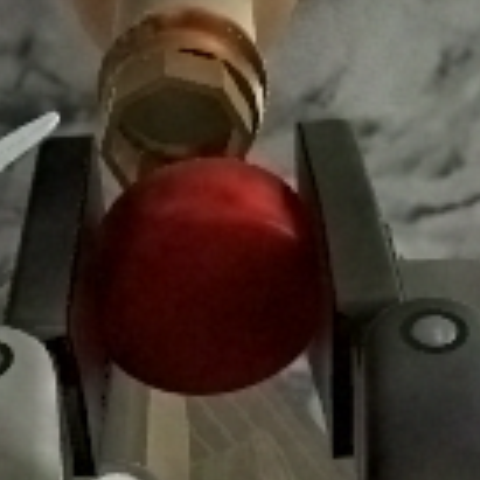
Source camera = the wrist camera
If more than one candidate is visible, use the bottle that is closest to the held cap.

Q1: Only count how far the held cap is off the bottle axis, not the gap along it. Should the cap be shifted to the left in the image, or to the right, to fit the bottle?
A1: It should be shifted to the left.
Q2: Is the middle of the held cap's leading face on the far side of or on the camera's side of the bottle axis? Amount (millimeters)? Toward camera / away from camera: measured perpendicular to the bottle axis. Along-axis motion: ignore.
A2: Far side, 0.1 mm
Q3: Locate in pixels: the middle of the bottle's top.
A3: [175, 145]
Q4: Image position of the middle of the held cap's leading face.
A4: [202, 250]
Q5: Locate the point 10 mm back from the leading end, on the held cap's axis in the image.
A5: [202, 298]
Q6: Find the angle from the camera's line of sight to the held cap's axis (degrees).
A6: 32°
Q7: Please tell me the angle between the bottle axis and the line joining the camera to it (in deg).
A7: 27°
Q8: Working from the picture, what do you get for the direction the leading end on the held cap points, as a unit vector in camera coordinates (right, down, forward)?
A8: [0.08, -0.44, 0.90]
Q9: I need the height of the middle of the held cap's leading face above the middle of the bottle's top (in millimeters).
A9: 26.7 mm
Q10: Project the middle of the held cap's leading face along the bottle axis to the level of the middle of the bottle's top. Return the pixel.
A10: [201, 146]
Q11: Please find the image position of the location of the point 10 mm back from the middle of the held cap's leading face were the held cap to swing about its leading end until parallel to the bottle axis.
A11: [203, 298]
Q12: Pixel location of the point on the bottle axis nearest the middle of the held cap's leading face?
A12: [172, 248]
